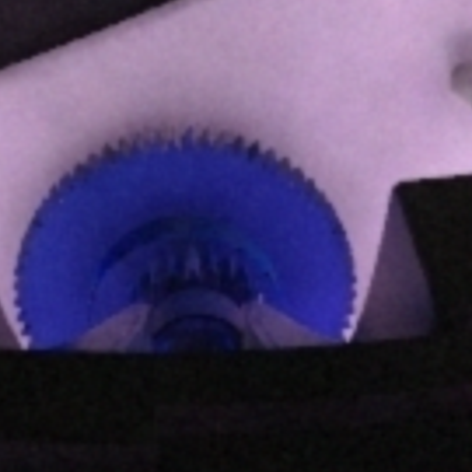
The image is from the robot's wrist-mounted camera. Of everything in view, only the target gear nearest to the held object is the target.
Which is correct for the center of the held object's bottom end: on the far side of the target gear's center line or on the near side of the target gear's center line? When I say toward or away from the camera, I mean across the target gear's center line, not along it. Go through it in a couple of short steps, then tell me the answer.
Leading end at (195, 304), target gear at (185, 320)
Gap along the axis ≈ 1.5 mm
Pushed straight on, it lands at (195, 300)
Its miss has a component of 20.0 px to the near side
Scale that way ≈ 5.08 px/mm
Offset = 20.0 / 5.08 = 3.9 mm
So: Near side
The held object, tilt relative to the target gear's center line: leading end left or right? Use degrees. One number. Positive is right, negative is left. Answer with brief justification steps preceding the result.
Leading end at (195, 304)
10 mm back along its center line: (196, 328)
If it were straight, that would be at (195, 327)
The difference has a component of 0.8 px right
At about 6.32 px/mm, that's 0.8 / 6.32 = 0.1 mm
Its rear end leans asin(0.1 / 10) = 1° that way, so its leading end points left
So: -1
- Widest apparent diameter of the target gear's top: 196 px
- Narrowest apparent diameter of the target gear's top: 166 px
